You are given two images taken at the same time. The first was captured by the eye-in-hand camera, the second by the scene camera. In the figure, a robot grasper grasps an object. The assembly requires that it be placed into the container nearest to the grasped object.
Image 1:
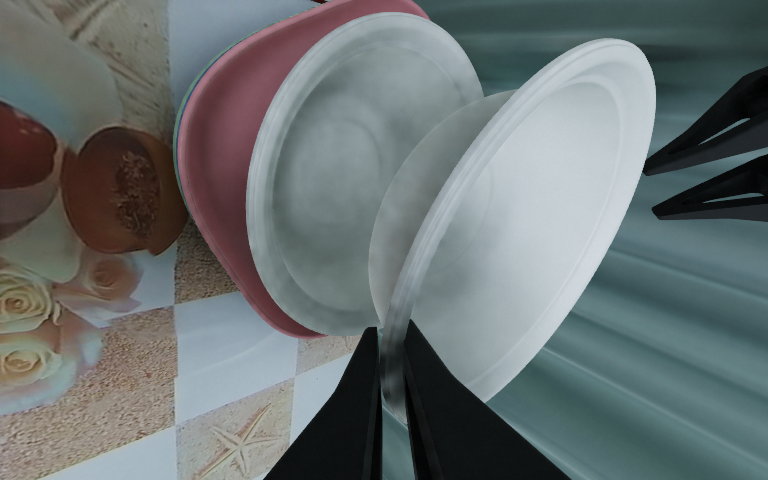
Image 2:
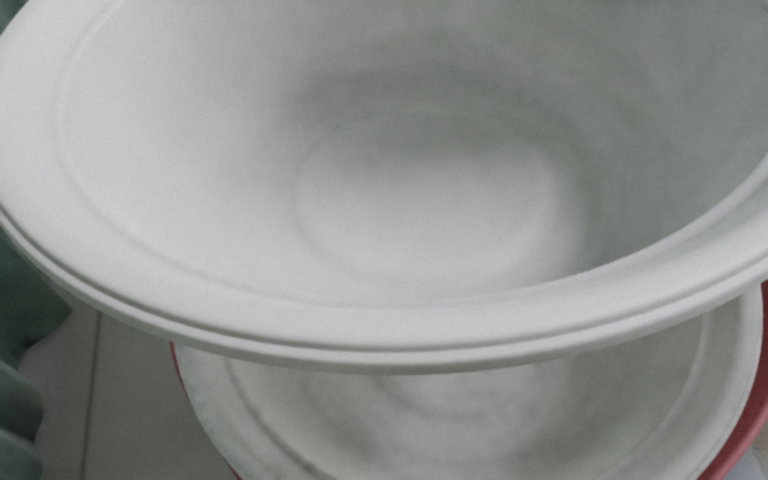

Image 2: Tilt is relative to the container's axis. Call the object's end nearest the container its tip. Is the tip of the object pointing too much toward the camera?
Yes

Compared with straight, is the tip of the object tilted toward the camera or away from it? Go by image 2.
The tip is tilted 8° toward the camera.

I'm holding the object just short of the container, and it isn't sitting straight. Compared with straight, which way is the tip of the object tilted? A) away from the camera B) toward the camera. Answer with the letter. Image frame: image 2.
B

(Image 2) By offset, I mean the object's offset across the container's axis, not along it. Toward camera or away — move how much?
1.8 mm toward the camera.

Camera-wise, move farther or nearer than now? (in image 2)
Nearer

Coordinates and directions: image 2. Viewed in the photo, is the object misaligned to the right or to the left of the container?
Left

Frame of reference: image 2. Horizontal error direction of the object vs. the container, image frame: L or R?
L
